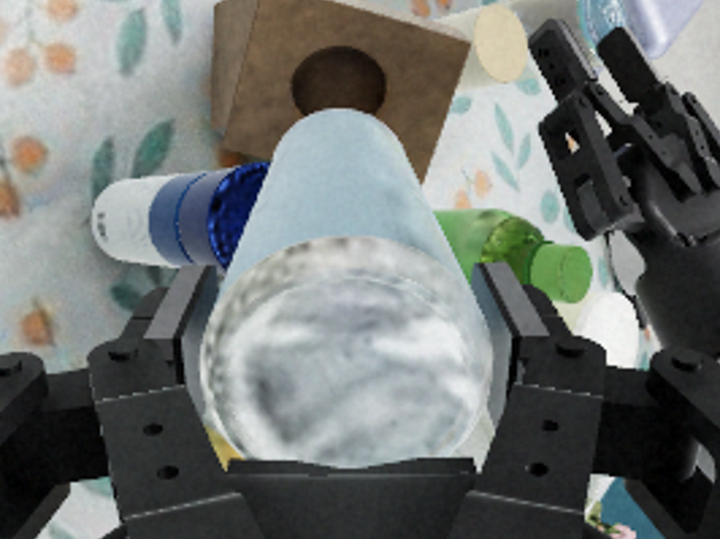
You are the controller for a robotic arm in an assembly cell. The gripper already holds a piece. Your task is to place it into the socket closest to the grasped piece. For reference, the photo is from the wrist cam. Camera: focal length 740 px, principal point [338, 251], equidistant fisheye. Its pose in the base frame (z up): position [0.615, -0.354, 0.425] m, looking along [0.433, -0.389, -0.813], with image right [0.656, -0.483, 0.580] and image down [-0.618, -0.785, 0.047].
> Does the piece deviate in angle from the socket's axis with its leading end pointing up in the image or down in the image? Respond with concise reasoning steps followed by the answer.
Leading end at [339, 176]
50 mm back along its center line: [341, 218]
If it were straight, that would be at [341, 233]
The difference has a component of 14.6 px up in the image
At about 3.0 px/mm, that's 14.6 / 3.0 = 4.9 mm
Its rear end leans asin(4.9 / 50) = 6° that way, so its leading end points down in the image
Answer: Down

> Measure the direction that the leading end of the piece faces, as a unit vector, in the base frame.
[0.62, -0.08, -0.78]

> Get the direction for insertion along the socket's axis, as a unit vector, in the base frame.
[0.66, 0.00, -0.75]

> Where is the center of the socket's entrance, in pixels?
[339, 95]

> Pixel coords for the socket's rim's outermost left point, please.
[288, 95]

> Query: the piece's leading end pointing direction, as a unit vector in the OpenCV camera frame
[-0.01, -0.35, 0.94]

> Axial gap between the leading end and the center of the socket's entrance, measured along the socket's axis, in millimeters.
Unclear when looking along the axis: about 112 to 152 mm. A side view would help.

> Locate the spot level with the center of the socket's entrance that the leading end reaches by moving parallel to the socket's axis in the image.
[337, 94]
